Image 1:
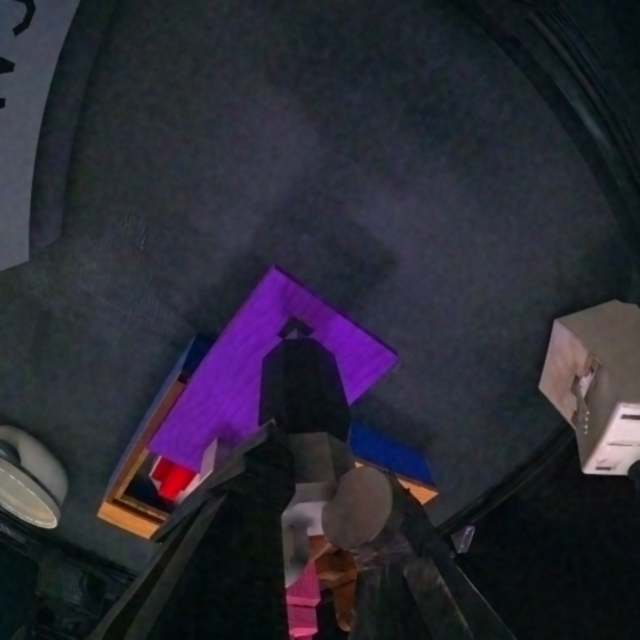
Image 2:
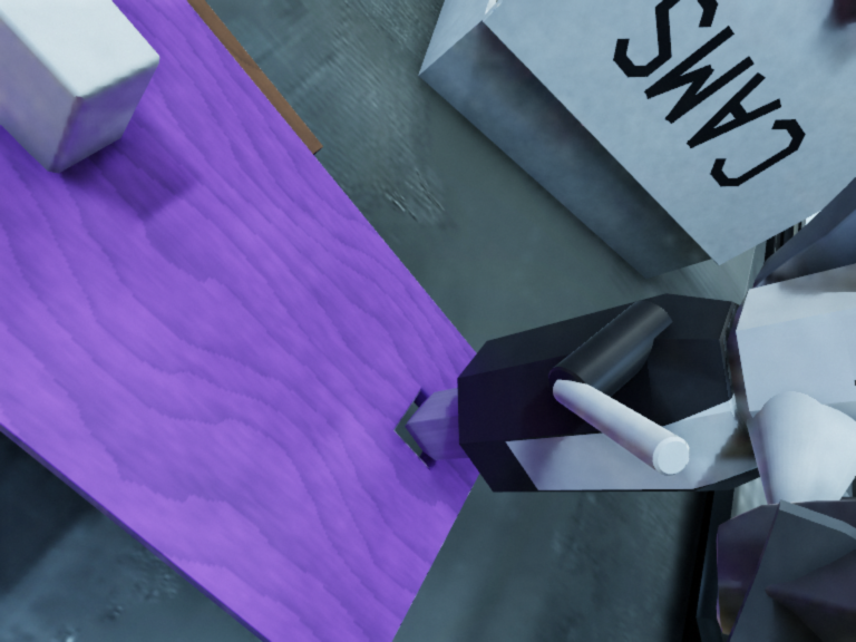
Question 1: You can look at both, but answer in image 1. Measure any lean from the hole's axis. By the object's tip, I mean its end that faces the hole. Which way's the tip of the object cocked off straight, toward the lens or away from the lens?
Away
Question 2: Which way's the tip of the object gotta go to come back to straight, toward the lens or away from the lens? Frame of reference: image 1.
Toward
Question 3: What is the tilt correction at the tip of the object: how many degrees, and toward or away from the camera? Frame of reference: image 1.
2° toward the camera
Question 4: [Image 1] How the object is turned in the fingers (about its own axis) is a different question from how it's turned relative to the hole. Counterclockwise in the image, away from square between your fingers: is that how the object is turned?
No
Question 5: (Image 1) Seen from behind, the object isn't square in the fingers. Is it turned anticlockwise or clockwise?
clockwise
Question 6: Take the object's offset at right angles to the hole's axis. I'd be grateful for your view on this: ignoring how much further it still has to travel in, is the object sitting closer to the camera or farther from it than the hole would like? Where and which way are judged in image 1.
farther
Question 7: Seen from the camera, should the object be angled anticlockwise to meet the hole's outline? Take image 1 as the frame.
Yes
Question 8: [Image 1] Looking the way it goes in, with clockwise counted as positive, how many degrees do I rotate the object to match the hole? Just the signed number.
-6
